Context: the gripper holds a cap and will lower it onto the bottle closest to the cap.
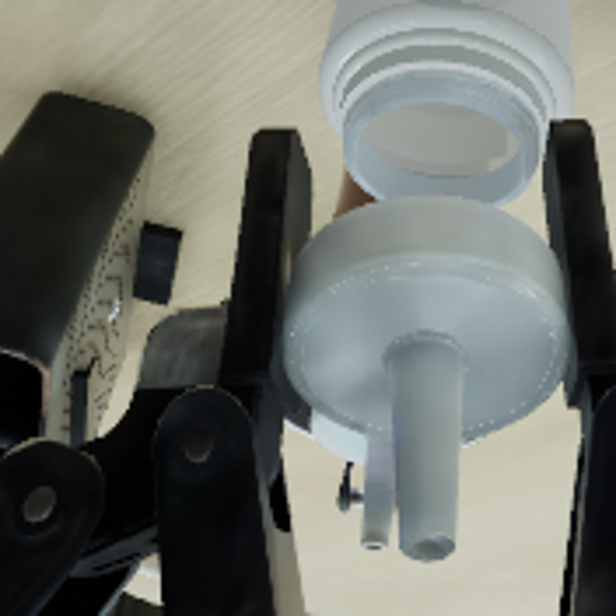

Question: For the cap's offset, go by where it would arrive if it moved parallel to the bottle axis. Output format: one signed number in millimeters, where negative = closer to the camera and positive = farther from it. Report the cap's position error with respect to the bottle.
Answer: -4.1

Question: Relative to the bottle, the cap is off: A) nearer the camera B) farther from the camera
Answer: A

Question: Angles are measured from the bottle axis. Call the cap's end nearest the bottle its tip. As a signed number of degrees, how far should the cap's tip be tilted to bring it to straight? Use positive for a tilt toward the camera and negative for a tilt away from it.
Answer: +9.6°

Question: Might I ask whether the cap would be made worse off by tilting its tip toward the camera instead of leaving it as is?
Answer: No

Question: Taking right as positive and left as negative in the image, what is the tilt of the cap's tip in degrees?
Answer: -4.8°

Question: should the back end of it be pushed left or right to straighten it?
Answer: left

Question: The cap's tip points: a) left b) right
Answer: a
